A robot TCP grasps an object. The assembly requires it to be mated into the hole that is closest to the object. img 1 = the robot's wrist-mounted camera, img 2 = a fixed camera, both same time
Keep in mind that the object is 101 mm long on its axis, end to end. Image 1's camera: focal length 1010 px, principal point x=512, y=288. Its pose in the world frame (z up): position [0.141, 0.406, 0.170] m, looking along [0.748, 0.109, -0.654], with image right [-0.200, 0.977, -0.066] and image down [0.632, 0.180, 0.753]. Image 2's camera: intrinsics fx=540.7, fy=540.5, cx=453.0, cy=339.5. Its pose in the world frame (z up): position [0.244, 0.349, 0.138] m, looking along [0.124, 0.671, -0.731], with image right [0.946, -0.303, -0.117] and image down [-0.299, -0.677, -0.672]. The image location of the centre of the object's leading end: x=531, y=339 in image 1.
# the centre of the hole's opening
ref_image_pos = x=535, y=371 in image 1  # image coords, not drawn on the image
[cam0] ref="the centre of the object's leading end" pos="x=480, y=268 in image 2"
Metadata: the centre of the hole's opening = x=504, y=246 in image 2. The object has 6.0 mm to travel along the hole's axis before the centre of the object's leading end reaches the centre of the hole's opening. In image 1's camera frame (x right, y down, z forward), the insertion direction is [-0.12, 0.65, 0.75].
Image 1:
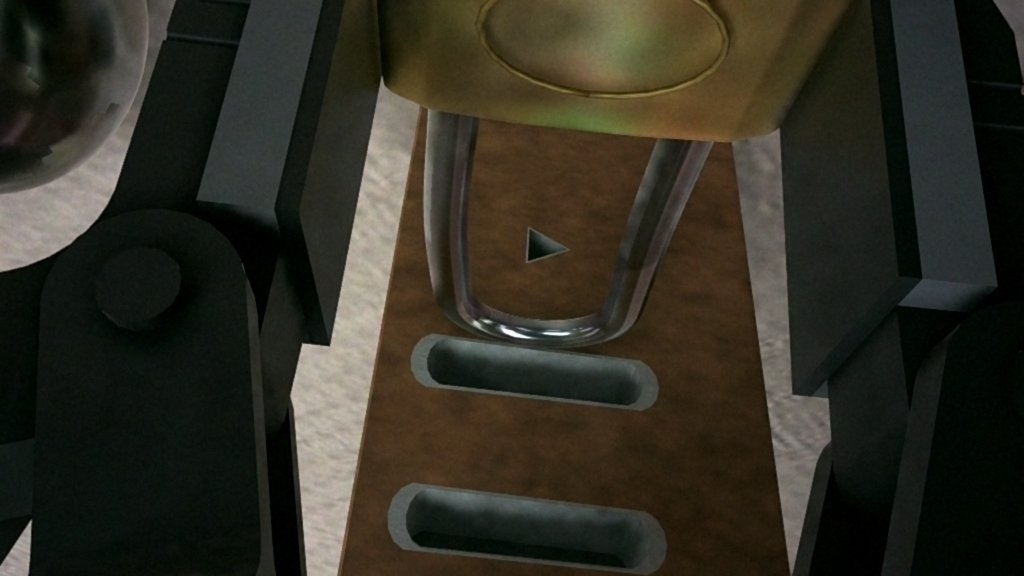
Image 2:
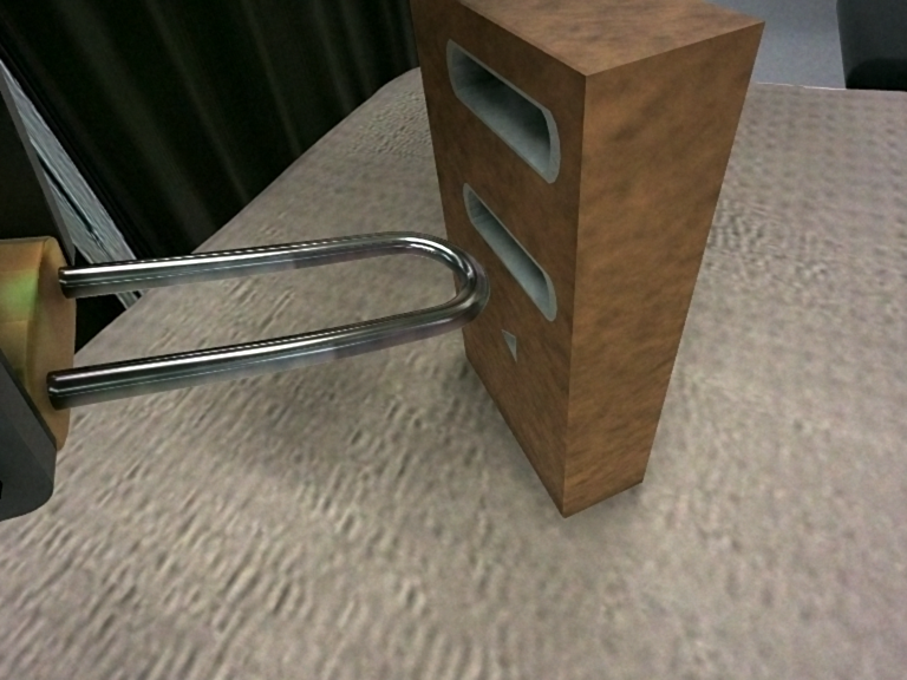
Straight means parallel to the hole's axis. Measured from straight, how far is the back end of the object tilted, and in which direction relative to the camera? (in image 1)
16°, toward the camera

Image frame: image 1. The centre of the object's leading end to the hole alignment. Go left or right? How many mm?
right, 1.8 mm

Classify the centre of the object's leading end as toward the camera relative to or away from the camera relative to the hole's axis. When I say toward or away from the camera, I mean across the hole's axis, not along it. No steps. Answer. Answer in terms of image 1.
away

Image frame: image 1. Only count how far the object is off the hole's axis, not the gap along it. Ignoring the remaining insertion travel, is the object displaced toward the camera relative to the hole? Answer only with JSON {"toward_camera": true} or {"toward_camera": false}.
{"toward_camera": false}
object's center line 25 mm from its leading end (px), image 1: x=546, y=271
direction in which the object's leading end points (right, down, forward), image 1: [-0.06, 0.42, 0.90]
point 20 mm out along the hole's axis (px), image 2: x=409, y=280
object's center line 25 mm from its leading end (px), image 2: x=356, y=286
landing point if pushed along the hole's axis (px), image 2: x=508, y=258
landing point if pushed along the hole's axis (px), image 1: x=526, y=361
